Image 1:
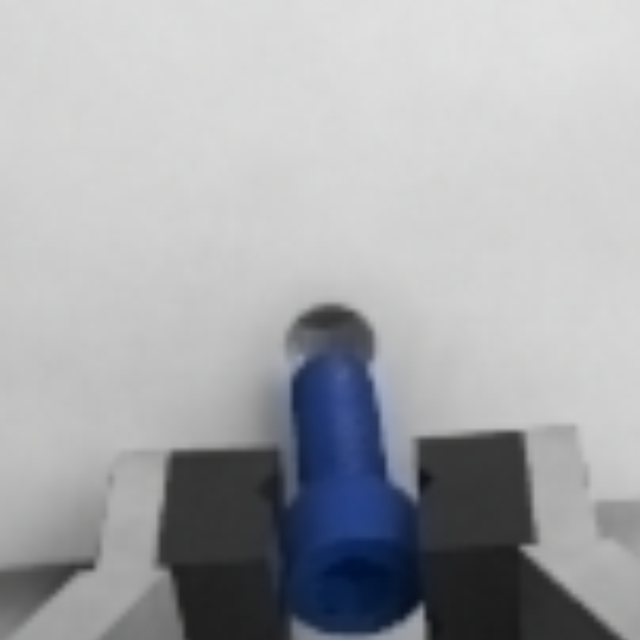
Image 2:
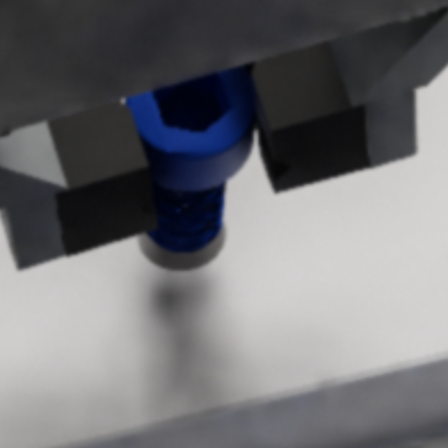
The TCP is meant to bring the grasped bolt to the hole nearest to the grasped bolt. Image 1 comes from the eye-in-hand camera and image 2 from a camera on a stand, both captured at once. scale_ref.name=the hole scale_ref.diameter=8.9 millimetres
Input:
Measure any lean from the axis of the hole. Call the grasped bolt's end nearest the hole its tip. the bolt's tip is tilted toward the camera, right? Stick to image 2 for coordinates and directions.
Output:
no

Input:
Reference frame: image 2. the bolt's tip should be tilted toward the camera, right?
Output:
yes

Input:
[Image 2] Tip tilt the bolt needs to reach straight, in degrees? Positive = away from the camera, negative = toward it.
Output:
-12°

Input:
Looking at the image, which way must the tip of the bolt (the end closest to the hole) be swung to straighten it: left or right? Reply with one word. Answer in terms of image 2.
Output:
right

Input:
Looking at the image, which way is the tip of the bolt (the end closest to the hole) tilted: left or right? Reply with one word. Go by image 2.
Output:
left

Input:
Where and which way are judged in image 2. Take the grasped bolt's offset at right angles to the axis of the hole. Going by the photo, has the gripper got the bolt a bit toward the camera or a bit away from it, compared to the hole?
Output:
A bit toward the camera, 2 mm.

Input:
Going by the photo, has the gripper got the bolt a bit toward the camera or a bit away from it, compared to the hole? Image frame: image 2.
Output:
A bit toward the camera, 2 mm.
